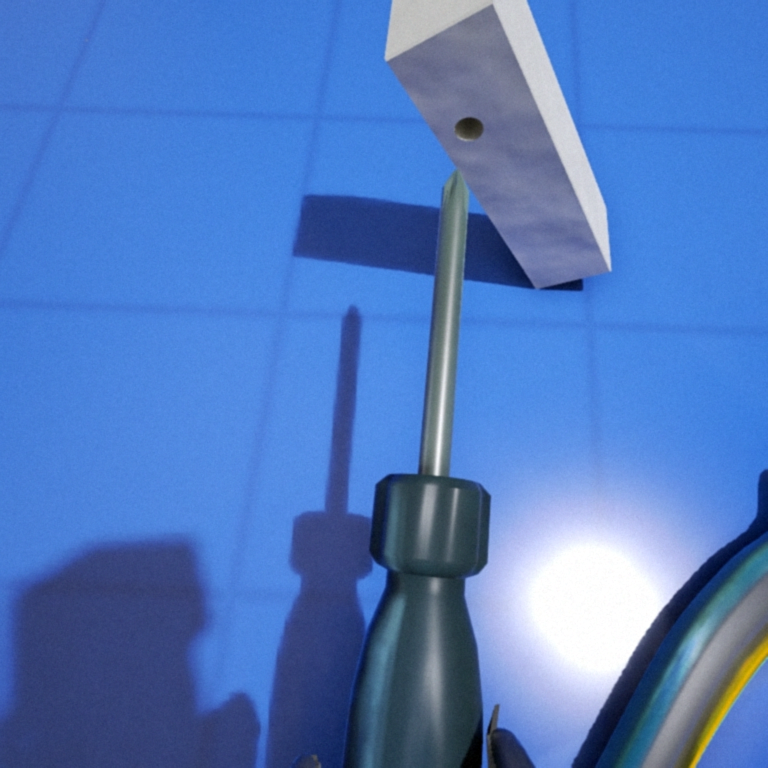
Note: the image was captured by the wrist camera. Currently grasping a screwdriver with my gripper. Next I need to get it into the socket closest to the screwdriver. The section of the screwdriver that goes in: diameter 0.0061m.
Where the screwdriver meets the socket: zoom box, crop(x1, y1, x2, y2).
crop(350, 80, 570, 300)
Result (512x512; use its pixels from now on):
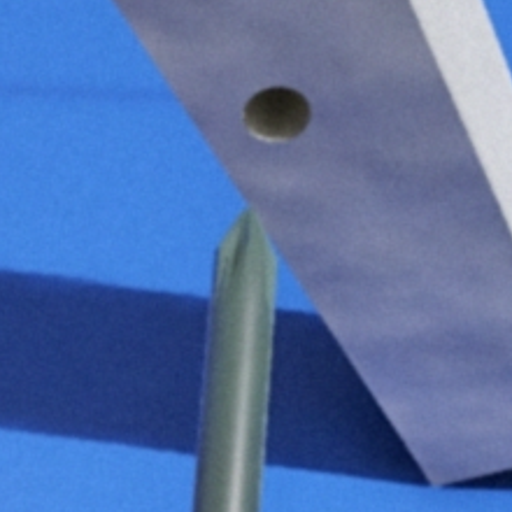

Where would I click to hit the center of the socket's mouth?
(276, 115)

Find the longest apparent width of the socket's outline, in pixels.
69

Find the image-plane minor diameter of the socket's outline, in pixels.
55

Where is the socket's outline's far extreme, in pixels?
(275, 142)

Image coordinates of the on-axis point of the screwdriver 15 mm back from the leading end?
(238, 350)

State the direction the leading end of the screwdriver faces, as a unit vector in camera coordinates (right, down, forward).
[0.10, -0.96, 0.26]

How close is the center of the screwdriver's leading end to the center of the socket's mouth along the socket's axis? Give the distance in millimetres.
16 mm

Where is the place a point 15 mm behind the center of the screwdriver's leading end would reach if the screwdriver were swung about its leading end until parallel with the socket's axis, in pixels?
(242, 336)

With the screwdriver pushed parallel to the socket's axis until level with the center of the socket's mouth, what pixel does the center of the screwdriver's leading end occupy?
(255, 92)

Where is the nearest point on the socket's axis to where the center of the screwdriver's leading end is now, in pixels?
(271, 234)

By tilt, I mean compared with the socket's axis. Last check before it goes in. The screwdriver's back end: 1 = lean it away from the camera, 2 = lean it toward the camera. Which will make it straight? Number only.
2

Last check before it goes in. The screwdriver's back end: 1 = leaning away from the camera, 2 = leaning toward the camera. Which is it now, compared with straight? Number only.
1

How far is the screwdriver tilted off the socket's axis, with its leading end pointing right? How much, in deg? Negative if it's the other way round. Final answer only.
1

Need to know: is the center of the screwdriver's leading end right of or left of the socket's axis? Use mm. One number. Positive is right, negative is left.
-2

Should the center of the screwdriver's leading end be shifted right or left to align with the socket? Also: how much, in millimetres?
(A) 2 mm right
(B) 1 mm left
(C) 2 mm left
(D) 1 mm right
A

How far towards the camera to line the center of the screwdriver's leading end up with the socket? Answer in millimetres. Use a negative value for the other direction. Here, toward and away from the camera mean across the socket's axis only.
-3

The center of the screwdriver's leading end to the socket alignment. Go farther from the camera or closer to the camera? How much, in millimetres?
3 mm farther

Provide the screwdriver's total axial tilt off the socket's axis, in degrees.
8
